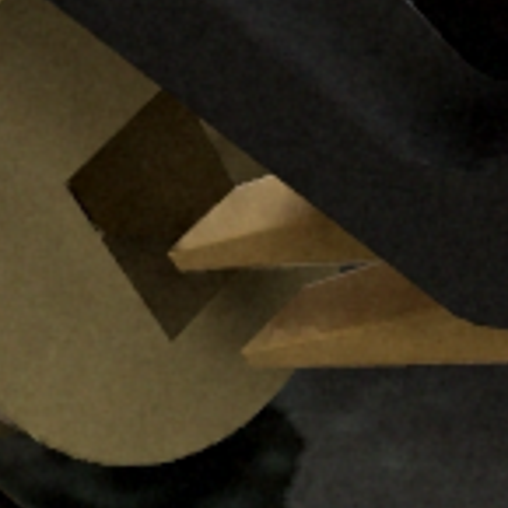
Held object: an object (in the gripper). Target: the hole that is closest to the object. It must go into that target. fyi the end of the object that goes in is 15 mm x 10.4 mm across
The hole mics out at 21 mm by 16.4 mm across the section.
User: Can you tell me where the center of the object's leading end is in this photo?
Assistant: x=244, y=278
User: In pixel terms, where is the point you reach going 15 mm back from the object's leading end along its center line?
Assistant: x=349, y=259
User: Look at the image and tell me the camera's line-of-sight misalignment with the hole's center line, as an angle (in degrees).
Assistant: 38°
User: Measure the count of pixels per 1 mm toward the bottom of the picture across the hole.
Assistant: 10.1
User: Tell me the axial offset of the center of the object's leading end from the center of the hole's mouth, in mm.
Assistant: 6 mm
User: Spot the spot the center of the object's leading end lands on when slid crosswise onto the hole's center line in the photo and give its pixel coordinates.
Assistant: x=210, y=214
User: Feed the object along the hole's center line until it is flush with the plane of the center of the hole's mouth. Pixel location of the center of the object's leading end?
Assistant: x=206, y=275
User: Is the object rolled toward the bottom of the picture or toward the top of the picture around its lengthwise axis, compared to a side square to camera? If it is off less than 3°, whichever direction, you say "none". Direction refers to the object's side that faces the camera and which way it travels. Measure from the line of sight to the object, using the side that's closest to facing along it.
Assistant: Down
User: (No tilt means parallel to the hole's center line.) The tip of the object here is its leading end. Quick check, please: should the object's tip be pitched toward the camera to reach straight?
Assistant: Yes
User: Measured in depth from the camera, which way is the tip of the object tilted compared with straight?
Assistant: Away from the camera
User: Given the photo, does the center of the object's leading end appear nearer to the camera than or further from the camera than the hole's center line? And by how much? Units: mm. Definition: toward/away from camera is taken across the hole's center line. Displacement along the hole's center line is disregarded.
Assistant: Further, 5 mm
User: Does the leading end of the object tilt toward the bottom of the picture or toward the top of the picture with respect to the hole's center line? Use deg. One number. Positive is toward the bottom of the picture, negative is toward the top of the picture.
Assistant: 10
